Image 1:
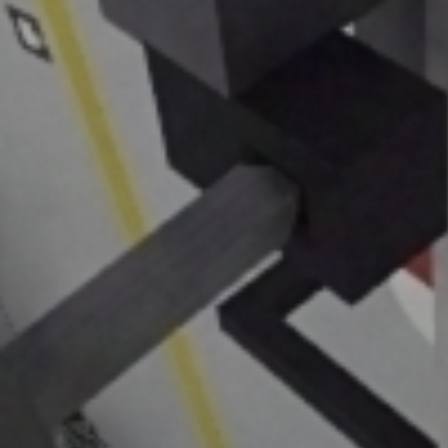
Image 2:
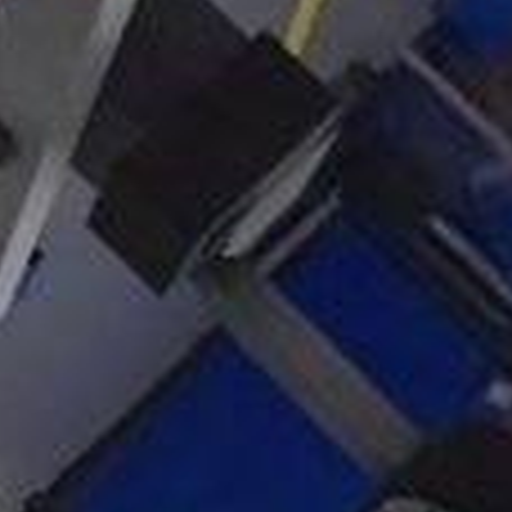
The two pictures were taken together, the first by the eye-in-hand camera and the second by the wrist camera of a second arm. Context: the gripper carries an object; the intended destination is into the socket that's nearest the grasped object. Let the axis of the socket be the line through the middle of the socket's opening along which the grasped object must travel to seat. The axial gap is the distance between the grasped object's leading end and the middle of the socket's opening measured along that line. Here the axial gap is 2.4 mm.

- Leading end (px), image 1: (285, 186)
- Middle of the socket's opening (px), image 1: (274, 192)
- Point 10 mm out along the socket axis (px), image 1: (221, 231)
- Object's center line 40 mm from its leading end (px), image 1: (57, 365)
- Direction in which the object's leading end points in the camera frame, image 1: [0.78, -0.56, 0.29]
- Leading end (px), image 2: (209, 267)
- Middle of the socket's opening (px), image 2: (229, 223)
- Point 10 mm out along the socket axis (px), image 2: (268, 261)
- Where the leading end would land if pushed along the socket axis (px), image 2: (199, 258)
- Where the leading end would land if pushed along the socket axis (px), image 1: (298, 176)
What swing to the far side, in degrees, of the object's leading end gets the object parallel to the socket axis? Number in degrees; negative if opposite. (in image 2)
-1
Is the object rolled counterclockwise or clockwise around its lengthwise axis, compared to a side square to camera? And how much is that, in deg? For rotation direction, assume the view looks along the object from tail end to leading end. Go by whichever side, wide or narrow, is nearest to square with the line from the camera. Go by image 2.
Unclear from this view: somewhere between 37° clockwise and 6° counterclockwise. A closer look or another angle would help.
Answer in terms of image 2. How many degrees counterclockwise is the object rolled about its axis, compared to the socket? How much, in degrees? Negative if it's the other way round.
-5
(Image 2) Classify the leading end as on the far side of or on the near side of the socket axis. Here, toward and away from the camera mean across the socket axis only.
Far side
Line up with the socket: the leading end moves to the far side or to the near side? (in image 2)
Near side
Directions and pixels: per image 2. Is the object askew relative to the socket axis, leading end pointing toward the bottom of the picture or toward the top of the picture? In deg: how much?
Up, 1°
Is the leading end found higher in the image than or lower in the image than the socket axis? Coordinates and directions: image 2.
Lower
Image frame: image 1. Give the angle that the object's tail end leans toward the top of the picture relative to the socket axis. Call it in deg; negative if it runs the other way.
-2
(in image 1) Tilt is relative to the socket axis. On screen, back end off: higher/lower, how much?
Lower, 2°
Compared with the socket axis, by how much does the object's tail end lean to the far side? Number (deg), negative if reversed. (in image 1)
0
